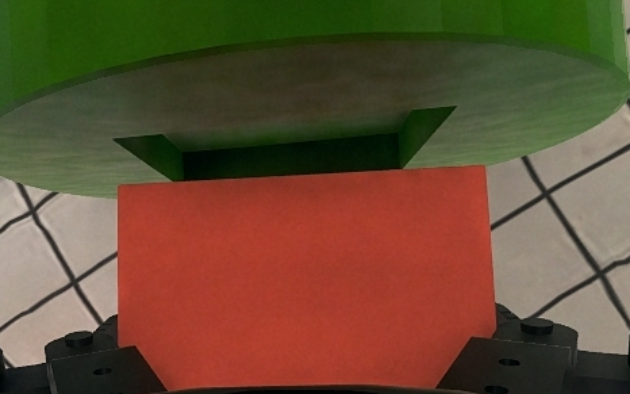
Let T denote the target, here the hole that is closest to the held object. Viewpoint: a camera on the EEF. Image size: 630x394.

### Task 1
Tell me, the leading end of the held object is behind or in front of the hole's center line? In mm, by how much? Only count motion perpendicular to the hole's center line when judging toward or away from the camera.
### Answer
in front, 15.8 mm
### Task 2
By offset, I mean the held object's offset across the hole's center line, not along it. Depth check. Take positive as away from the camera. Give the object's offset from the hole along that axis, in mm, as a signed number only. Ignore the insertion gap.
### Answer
-15.8
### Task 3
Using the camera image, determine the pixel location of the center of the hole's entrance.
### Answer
(285, 158)
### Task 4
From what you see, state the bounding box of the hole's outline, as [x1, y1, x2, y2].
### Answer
[111, 105, 457, 189]
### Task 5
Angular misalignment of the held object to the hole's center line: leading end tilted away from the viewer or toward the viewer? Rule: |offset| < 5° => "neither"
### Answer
neither
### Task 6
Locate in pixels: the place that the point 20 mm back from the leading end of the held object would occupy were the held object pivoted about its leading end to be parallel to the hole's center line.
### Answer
(301, 281)
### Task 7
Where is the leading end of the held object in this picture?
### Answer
(296, 199)
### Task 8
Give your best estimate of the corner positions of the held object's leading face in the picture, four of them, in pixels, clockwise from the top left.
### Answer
(115, 183), (486, 162), (412, 210), (185, 221)
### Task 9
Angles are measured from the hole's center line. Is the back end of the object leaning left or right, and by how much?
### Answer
Left, 1.5°
